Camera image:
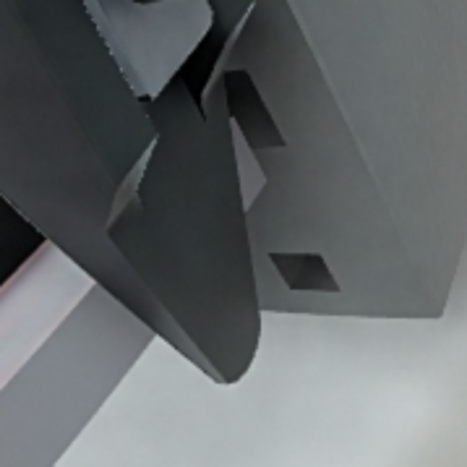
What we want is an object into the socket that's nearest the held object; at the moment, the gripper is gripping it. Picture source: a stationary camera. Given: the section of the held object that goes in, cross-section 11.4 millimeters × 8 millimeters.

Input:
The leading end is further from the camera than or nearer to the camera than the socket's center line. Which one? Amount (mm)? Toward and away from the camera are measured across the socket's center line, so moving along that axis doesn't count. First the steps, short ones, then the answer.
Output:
Leading end at (208, 154), socket at (211, 113)
Gap along the axis ≈ 1.3 mm
Pushed straight in, it lands at (213, 146)
Its miss has a component of 26.6 px further from the camera
Scale that way ≈ 6.0 px/mm
Offset = 26.6 / 6.0 = 4.4 mm
Answer: further, 4.4 mm
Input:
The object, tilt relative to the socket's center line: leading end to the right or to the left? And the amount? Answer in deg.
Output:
right, 5°
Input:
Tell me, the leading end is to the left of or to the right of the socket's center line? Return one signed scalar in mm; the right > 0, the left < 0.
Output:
1.9
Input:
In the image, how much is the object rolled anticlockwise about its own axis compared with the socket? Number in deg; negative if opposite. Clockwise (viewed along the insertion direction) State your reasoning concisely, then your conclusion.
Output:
Across its leading end, its midline runs from (191, 122) to (224, 184)
Matched to the socket, that would run from (193, 122) to (222, 184)
So it's rolled about 4° anticlockwise
Answer: 4
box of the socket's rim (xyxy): [138, 69, 287, 151]
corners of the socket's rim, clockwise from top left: (138, 81), (245, 69), (287, 146), (181, 151)
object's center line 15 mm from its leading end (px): (132, 248)
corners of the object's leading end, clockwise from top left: (151, 129), (234, 115), (268, 179), (184, 188)
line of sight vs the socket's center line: 51°
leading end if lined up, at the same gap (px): (206, 122)
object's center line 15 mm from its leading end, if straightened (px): (138, 263)
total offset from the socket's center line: 4.8 mm
